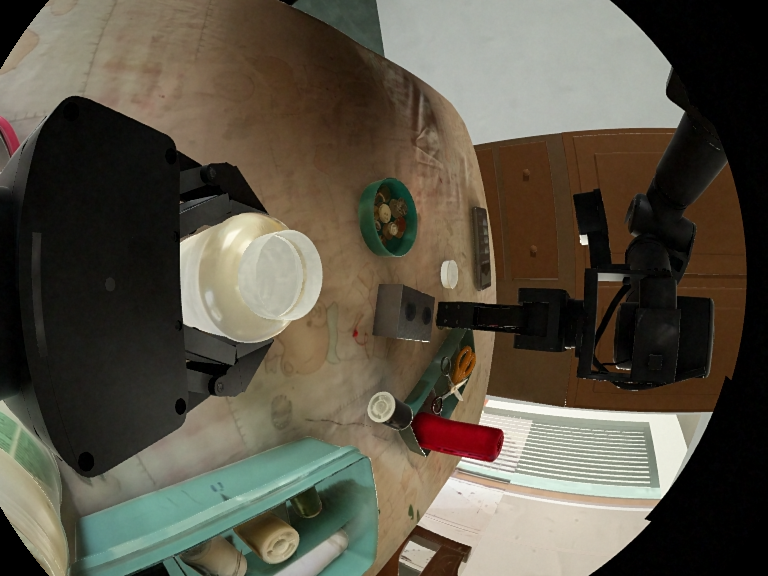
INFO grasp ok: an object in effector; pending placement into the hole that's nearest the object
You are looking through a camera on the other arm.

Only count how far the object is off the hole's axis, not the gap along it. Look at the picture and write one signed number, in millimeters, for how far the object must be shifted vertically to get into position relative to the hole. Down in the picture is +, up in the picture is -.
-5 mm
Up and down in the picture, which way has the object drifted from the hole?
Down
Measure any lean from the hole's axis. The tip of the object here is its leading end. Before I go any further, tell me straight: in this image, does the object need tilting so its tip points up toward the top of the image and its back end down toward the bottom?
Yes
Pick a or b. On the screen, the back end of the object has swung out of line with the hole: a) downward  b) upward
b
